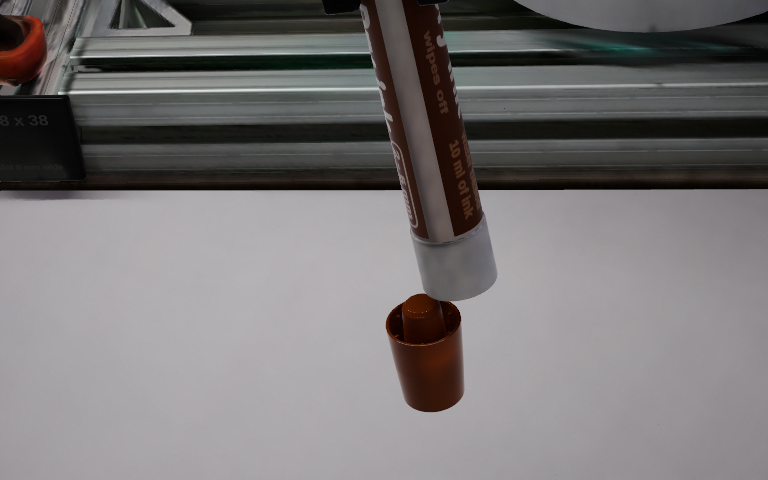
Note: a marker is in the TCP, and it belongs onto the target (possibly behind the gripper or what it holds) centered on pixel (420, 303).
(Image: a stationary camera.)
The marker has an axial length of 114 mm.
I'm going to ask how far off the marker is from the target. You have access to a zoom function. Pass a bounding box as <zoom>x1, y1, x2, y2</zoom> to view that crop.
<zoom>300, 160, 520, 380</zoom>
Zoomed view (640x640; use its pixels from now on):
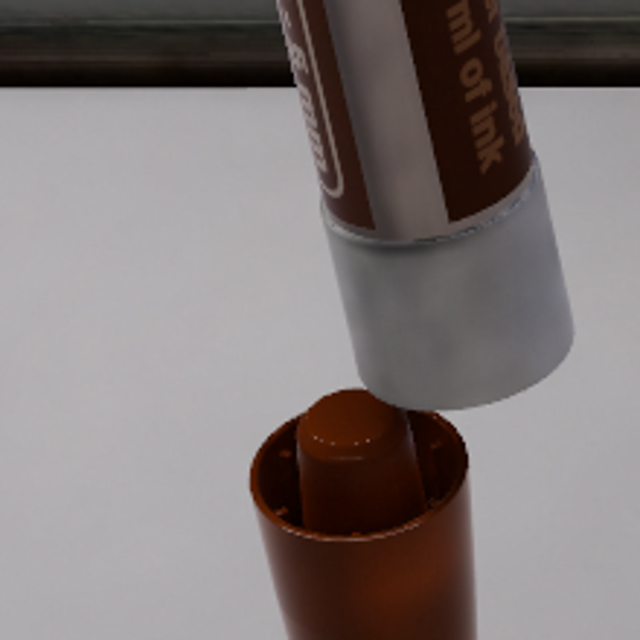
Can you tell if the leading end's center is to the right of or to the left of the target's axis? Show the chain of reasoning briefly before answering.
Leading end at [466, 352], target at [350, 416]
Gap along the axis ≈ 3.3 mm
Pushed straight on, it lands at [470, 383]
Its miss has a component of 123.4 px right
Scale that way ≈ 12.35 px/mm
Offset = 123.4 / 12.35 = 10.0 mm
So: right
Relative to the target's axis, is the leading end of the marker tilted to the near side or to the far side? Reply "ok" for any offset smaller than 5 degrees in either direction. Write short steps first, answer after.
If it were straight, the marker would be seen about 51° from end-on
It's seen about 59° from end-on
Its tail end leans 59 - 51 = 8° to the far side, so its leading end points to the near side
So: near side
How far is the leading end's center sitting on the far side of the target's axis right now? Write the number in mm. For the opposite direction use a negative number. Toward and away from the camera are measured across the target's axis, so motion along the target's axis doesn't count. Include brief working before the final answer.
Leading end at [466, 352], target at [350, 416]
Gap along the axis ≈ 3.3 mm
Pushed straight on, it lands at [470, 383]
Its miss has a component of 16.4 px to the far side
Scale that way ≈ 7.9 px/mm
Offset = 16.4 / 7.9 = 2.1 mm
So: 2.1
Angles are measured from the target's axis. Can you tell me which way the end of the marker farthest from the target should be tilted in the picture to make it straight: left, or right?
Right
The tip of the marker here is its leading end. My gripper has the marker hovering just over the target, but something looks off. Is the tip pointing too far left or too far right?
Too far right.
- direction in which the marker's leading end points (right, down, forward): [0.20, 0.84, 0.50]
